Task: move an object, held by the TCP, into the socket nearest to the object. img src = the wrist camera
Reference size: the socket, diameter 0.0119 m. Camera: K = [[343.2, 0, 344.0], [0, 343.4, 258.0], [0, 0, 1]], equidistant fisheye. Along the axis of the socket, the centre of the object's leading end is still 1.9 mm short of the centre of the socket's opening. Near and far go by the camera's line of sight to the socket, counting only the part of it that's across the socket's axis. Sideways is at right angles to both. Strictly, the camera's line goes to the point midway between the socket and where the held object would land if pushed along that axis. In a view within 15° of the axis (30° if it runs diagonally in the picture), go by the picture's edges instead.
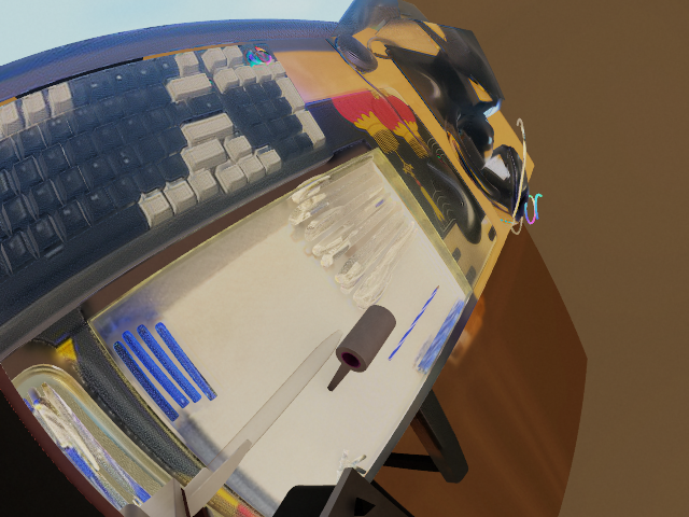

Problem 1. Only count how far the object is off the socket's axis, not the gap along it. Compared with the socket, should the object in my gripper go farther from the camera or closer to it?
It should go farther from the camera.
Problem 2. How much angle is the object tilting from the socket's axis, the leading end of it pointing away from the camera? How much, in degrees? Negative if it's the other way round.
+4.3
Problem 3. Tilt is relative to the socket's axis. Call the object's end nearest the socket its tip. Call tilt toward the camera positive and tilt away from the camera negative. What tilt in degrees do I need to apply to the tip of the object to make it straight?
+4.3°
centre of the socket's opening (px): (350, 360)
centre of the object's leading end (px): (340, 331)
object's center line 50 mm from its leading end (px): (284, 395)
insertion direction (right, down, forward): [0.52, -0.53, 0.67]
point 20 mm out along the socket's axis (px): (332, 384)
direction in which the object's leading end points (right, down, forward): [0.51, -0.47, 0.72]
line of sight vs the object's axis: 53.2°
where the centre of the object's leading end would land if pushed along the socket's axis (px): (342, 329)
